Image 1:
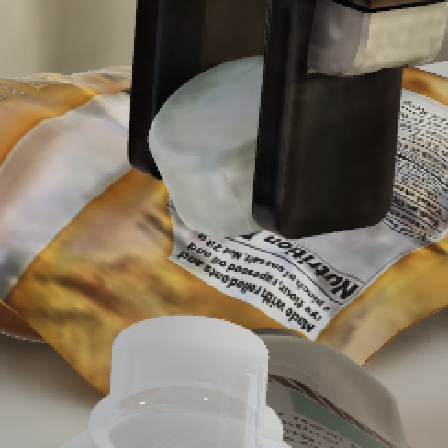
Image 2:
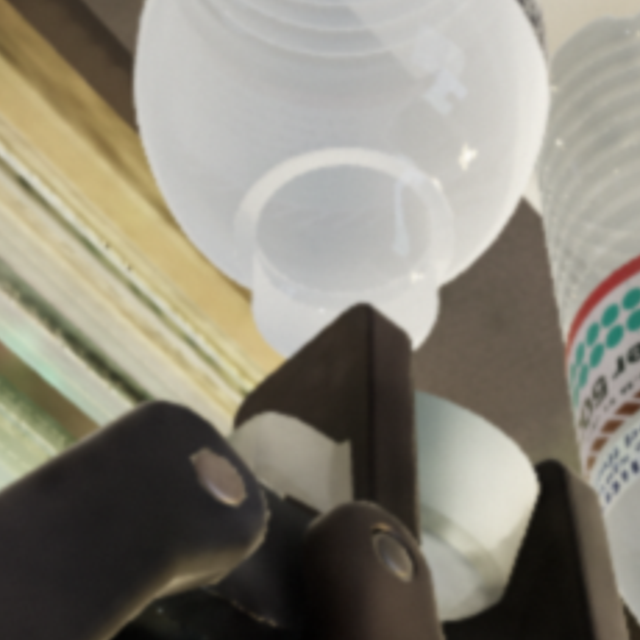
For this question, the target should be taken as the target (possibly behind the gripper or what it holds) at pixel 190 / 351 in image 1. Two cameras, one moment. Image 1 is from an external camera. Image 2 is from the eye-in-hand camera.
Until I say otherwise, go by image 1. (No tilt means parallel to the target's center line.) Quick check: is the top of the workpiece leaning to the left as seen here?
Yes.
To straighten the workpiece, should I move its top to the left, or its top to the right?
Top to the right
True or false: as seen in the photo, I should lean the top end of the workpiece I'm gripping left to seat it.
False
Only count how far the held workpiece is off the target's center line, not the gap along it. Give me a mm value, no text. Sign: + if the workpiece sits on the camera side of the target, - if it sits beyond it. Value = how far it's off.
-1.9
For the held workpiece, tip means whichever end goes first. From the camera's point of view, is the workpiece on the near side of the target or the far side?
The far side.
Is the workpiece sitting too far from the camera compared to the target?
Yes
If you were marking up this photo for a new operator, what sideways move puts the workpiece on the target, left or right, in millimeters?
Left, 9.0 mm
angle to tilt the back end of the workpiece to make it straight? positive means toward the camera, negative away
-10°
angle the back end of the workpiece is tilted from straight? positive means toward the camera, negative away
+10°
